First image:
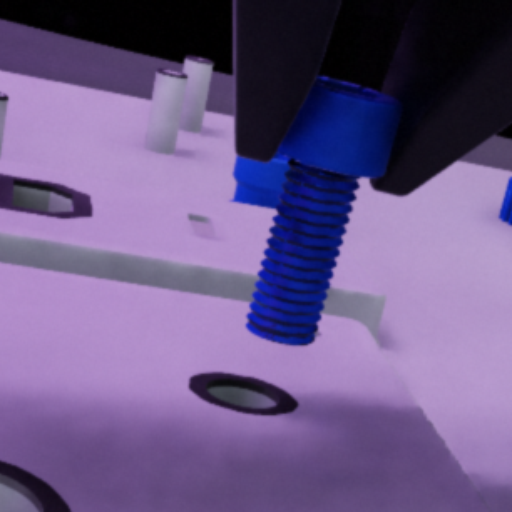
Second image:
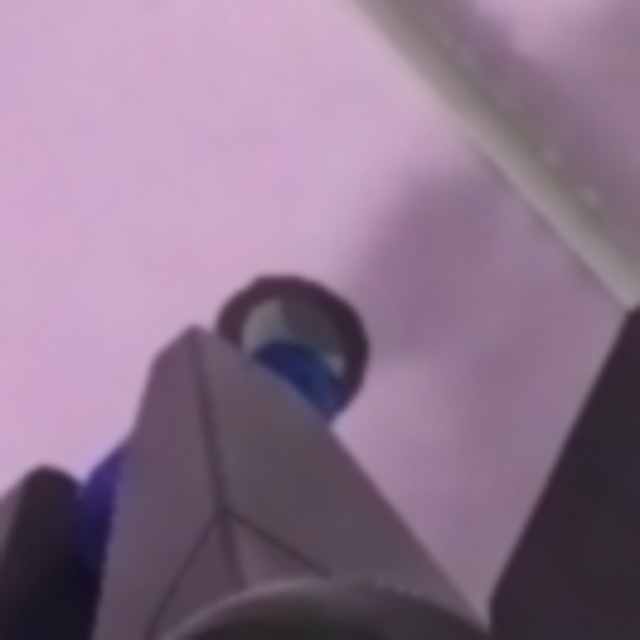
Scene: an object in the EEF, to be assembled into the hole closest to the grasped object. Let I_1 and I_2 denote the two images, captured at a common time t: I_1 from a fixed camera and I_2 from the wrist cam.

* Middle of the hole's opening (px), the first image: [242, 393]
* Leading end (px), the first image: [279, 332]
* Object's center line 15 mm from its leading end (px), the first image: [311, 205]
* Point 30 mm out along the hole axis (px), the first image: [296, 140]
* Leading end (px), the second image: [289, 389]
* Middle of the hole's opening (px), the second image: [290, 350]
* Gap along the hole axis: 8.5 mm
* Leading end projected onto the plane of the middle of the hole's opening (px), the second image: [325, 349]
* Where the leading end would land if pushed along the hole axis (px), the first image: [264, 401]
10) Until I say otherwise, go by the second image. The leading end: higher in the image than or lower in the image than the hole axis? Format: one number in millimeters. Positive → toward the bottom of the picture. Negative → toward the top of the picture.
-0.4
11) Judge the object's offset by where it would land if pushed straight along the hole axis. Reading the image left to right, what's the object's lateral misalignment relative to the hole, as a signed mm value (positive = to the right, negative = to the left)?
+2.9 mm
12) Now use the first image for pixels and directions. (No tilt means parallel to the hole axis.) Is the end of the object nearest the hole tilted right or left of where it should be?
left
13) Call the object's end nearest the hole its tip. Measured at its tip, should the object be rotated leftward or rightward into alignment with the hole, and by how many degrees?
Rightward, 2°
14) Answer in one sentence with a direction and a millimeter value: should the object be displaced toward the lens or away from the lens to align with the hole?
It should be displaced 1.1 mm away from the lens.
